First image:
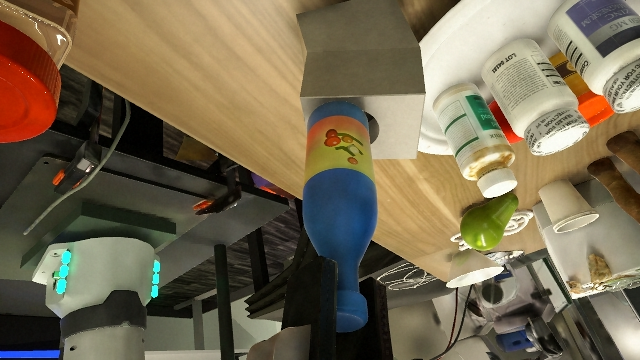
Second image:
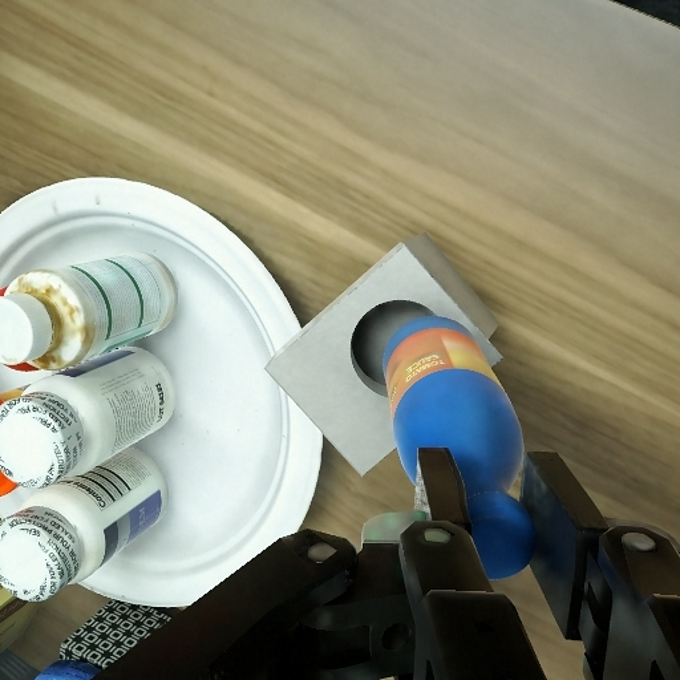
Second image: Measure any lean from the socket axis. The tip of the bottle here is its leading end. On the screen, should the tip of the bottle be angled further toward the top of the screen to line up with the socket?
No
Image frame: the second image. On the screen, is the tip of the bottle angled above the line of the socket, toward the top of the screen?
Yes
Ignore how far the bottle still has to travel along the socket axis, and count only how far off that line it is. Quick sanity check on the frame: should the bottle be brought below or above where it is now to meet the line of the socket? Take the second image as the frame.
Above
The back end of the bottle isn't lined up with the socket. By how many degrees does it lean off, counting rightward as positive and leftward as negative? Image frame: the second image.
+2°
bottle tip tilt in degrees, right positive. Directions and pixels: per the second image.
-2
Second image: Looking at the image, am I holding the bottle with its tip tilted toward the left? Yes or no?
Yes
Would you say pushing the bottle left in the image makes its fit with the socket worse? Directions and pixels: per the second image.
No
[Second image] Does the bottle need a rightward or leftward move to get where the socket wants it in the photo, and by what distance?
Leftward, 10 mm
